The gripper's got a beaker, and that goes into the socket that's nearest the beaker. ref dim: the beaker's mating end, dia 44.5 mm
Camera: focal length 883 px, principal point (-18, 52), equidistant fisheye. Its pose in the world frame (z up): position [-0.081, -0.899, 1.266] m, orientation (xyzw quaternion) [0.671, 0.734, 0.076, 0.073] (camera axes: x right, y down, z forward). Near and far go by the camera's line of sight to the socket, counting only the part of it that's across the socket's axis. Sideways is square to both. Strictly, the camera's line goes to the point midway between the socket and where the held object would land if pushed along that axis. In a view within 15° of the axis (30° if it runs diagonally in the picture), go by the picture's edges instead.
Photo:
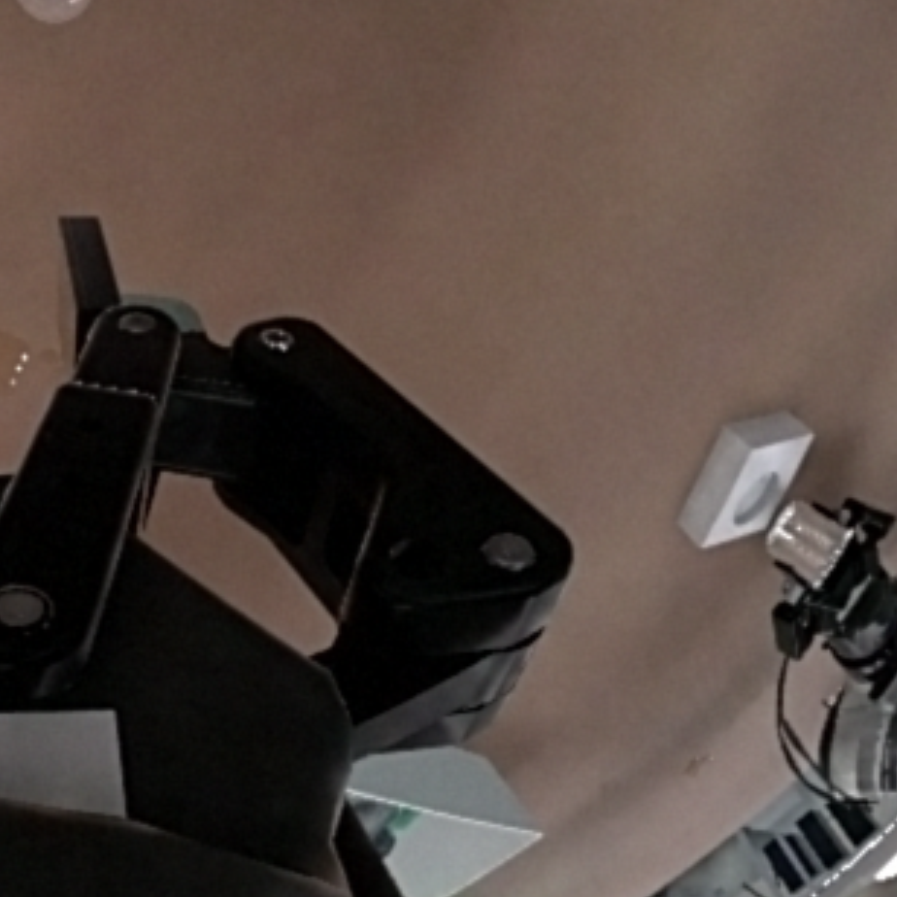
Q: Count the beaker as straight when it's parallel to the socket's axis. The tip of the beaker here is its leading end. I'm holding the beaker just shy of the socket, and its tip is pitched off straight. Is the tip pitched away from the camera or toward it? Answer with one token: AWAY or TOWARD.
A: TOWARD
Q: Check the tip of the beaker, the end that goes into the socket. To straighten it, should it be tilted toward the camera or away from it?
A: Away from it
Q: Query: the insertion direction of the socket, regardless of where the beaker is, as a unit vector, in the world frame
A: [0.00, 0.00, -1.00]
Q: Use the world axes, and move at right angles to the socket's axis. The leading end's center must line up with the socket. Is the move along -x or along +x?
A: -x
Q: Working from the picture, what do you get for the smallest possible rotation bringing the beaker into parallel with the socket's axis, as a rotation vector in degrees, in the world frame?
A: [16, 1, 0]
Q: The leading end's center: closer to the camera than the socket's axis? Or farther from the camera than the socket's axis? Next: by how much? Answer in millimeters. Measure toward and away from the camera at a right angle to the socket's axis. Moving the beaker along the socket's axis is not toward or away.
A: Unclear from this view: somewhere between 10.0 mm farther and 35.0 mm farther. I'd look again from closer, or from another side.
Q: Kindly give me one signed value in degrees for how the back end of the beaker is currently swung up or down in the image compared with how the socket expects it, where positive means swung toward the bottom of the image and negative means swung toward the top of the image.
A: -9°
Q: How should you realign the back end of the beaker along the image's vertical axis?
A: Tilt it down
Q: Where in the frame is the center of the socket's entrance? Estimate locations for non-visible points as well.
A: (756, 499)
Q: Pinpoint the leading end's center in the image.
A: (779, 523)
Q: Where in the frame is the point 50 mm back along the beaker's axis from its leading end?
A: (826, 554)
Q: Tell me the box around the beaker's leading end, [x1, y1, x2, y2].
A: [764, 499, 795, 547]
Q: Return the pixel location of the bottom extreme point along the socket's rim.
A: (734, 524)
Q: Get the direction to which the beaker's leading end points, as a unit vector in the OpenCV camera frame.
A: [-0.27, -0.21, 0.94]
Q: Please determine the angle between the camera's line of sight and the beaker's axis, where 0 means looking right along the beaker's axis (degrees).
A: 80°
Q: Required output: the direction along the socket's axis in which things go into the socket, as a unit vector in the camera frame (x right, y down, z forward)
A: [0.01, -0.21, 0.98]
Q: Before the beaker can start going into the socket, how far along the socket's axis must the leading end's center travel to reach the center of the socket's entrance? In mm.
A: Hard to tell from this far: about 2 to 81 mm. A closer look would help.
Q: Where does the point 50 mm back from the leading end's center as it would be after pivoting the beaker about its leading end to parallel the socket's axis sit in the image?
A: (817, 560)
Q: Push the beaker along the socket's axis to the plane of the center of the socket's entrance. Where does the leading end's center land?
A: (764, 508)
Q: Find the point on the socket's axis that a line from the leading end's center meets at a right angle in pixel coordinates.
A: (772, 514)
